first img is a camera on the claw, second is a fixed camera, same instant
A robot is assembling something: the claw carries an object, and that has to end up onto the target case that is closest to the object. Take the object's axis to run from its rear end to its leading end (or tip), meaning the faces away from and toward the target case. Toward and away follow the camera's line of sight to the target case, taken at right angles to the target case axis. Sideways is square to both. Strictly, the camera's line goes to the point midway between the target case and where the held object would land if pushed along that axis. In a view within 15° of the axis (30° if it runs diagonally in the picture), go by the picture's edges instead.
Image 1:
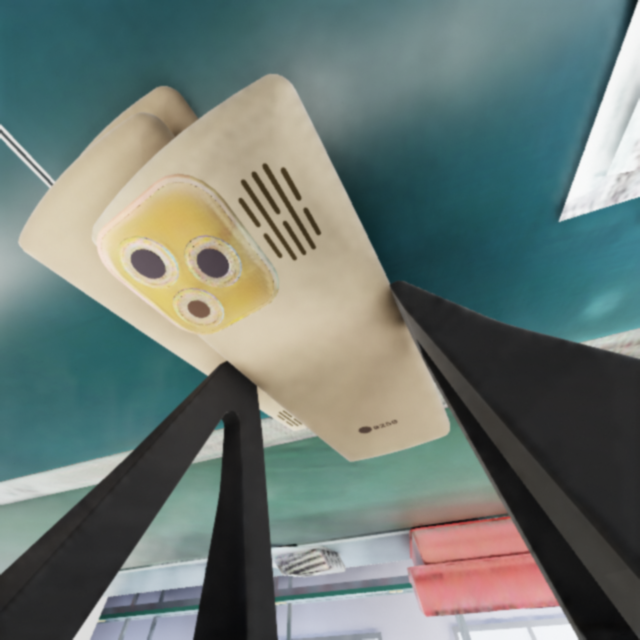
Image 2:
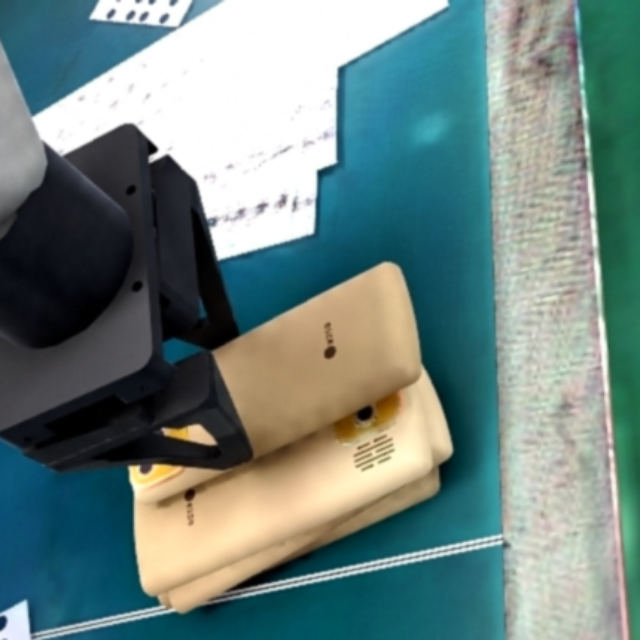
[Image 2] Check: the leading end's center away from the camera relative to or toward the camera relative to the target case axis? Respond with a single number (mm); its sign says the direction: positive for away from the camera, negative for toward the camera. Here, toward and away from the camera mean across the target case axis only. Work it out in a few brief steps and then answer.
Image 2: leading end at x=267, y=389, target case at x=263, y=470
Image 1: leading end at x=332, y=358, target case at x=250, y=354
Let g be the gap along the axis, d the offset away from image 2's camera, and s the offset downward in image 2
s ≈ -27.1 mm
In image 2 it looks 15.6 mm out along the axis: 0.68 g + 0.74 d + 0.03 s = 15.6
In image 1 it looks -3.7 mm out along the axis: 0.74 g - 0.67 d - 0.01 s = -3.7
Solving: g = 8.0 mm, d = 14.8 mm
Final answer: 14.8
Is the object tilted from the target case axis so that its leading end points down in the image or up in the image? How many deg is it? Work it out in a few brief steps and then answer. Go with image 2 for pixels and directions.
Leading end at x=267, y=389
10 mm back along its center line: x=252, y=379
If it were straight, that would be at x=252, y=379
The difference has a component of 0.7 px down in the image
At about 2.58 px/mm, that's 0.7 / 2.58 = 0.3 mm
Its rear end leans asin(0.3 / 10) = 2° that way, so its leading end points up in the image
Final answer: 2 deg up
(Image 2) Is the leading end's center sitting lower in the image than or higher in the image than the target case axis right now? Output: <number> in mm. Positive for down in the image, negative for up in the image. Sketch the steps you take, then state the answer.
Leading end at x=267, y=389, target case at x=263, y=470
Gap along the axis ≈ 8.0 mm
Pushed straight on, it lands at x=279, y=398
Its miss has a component of 68.8 px up in the image
Scale that way ≈ 2.54 px/mm
Offset = 68.8 / 2.54 = 27.1 mm
Final answer: -27.1
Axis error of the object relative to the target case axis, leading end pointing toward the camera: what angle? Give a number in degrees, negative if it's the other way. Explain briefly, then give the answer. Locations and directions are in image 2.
Leading end at x=267, y=389
10 mm back along its center line: x=252, y=379
If it were straight, that would be at x=252, y=379
The difference has a component of 0.3 px away from the camera
At about 1.83 px/mm, that's 0.3 / 1.83 = 0.2 mm
Its rear end leans asin(0.2 / 10) = 1° that way, so its leading end points toward the camera
Final answer: 1
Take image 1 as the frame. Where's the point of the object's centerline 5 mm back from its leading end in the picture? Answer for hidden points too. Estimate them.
x=333, y=369
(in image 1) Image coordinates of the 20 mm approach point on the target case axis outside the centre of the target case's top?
x=239, y=400
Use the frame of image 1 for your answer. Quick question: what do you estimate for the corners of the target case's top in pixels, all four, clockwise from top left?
x=123, y=128, x=373, y=407, x=296, y=435, x=12, y=252
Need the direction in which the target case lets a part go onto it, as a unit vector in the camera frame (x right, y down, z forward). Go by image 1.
[-0.06, -0.62, 0.78]
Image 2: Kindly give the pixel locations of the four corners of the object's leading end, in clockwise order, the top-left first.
x=131, y=399, x=402, y=259, x=427, y=377, x=138, y=514
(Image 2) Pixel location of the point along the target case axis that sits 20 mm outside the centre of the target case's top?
x=233, y=451
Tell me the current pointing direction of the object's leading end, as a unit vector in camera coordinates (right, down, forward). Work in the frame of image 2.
[0.51, 0.37, 0.78]
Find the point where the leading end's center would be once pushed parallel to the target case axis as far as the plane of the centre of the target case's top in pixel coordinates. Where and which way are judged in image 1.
x=330, y=342
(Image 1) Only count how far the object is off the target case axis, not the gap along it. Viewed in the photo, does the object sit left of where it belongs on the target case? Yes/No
No
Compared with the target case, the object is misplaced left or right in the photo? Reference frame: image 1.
Right
